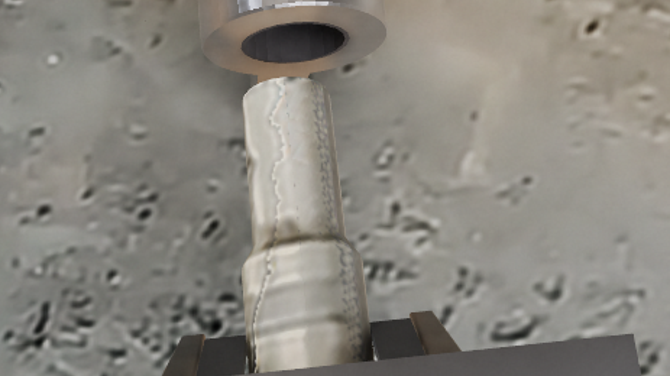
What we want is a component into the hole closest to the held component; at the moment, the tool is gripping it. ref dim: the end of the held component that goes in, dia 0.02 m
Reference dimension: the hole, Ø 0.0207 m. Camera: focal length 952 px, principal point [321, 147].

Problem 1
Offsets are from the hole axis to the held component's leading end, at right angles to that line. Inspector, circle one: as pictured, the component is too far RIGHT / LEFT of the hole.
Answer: Left
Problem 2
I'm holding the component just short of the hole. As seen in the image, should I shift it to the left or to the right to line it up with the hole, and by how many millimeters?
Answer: To the right, 3.1 mm
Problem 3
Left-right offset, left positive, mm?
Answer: 3.1 mm
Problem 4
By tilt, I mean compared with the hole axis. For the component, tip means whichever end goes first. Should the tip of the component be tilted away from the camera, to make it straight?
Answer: No
